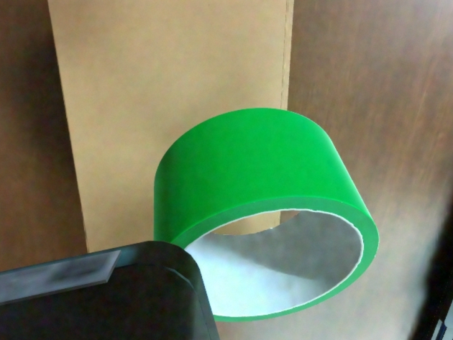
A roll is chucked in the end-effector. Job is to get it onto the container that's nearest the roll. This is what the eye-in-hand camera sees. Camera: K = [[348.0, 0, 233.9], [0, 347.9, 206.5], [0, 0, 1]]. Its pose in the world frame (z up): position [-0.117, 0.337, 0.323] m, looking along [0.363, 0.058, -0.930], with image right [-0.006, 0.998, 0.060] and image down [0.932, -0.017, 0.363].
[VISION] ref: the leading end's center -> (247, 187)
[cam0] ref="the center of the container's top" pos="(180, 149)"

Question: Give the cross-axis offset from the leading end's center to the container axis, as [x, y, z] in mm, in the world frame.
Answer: [-6.7, -37.6, 0.0]
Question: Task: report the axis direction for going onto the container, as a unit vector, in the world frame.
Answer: [0.00, 0.00, -1.00]
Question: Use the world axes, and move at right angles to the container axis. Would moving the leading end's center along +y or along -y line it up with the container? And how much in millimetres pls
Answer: 37.6 mm -y
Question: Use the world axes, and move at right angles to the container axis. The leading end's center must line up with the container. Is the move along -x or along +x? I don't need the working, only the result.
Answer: -x
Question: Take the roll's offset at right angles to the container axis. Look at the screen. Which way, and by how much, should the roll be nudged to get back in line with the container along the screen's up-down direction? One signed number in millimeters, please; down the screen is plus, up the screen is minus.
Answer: -6.9 mm
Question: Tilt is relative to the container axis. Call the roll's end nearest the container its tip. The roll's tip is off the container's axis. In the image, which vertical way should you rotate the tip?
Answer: Down
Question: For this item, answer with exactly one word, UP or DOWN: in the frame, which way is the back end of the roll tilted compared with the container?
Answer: DOWN
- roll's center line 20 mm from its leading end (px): (255, 218)
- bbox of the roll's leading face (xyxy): [154, 107, 336, 241]
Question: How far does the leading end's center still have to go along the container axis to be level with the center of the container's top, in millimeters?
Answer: Unclear when looking along the axis: roughly 39 to 63 mm. A look from the side would help.
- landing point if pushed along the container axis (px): (239, 159)
